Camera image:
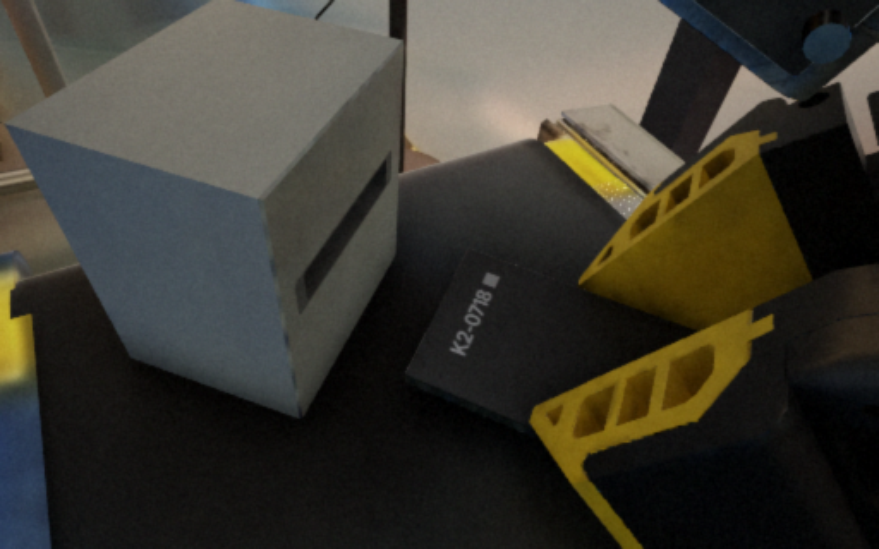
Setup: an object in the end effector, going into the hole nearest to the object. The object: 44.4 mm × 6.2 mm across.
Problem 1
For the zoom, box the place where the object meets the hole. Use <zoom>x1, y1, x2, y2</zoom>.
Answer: <zoom>210, 40, 650, 480</zoom>
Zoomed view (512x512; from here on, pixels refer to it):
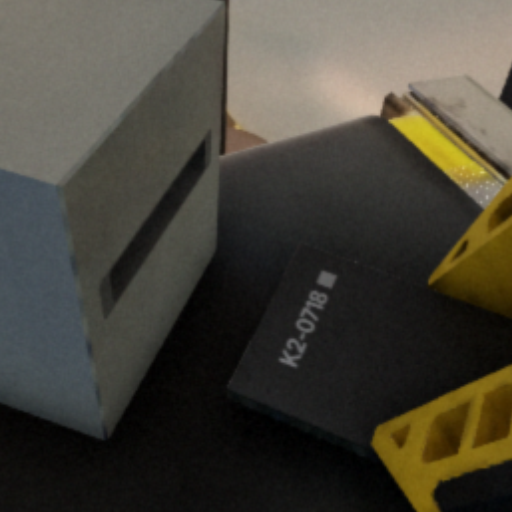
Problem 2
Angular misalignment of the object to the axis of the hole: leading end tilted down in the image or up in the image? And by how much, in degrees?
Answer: 4 degrees up
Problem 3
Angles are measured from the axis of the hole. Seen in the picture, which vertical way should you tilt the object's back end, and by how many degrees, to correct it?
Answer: Up, 4°
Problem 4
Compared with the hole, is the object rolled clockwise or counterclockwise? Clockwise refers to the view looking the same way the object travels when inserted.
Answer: Counterclockwise
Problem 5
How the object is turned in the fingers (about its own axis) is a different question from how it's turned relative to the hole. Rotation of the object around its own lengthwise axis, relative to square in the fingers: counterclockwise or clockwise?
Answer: Counterclockwise
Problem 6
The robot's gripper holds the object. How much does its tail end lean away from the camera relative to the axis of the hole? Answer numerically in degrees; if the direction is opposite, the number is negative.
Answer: -3
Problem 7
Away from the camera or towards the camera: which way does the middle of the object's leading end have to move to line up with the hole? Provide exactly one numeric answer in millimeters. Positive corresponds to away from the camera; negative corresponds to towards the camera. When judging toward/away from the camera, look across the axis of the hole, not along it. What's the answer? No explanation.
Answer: -23.3
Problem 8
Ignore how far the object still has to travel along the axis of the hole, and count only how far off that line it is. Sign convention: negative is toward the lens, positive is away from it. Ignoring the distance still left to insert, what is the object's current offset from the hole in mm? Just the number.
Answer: 23.3
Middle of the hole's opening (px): [163, 214]
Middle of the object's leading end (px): [265, 315]
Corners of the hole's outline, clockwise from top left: [205, 138], [204, 169], [113, 305], [109, 273]
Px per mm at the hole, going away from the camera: 1.6
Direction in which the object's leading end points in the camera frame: [-0.91, -0.34, 0.22]
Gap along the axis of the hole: 24.7 mm
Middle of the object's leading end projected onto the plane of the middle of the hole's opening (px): [173, 286]
